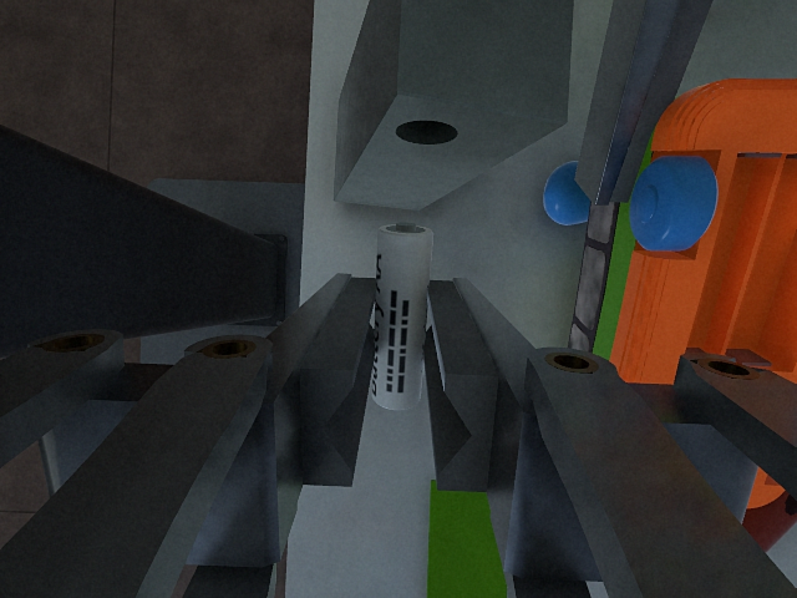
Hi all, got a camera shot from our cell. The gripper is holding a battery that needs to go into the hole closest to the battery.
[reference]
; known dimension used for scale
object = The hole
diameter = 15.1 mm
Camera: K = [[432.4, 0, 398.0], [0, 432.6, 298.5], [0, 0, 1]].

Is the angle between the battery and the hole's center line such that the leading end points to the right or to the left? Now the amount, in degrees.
right, 1°
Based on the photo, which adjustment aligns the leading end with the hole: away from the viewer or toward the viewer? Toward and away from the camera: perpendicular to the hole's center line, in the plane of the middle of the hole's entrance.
toward
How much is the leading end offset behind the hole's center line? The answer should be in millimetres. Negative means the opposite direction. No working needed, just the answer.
3
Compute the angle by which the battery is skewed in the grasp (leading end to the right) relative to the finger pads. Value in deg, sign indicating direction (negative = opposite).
1
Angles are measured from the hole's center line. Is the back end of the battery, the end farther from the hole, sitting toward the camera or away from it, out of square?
Away from it
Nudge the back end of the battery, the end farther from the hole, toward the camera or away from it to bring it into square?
Toward the camera
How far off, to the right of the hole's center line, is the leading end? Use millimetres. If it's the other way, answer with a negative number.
-4
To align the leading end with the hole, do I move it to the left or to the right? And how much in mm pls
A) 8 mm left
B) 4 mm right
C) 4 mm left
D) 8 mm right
B
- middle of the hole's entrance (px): (426, 133)
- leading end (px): (405, 224)
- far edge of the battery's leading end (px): (406, 219)
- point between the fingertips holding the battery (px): (400, 314)
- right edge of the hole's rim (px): (457, 134)
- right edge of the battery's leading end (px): (433, 225)
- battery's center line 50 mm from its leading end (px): (396, 397)
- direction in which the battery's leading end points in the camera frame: [0.05, -0.94, -0.34]
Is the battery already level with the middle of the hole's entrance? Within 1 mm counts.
no
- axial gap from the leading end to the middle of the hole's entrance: 22 mm
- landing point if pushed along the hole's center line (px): (410, 137)
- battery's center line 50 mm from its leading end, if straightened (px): (395, 424)
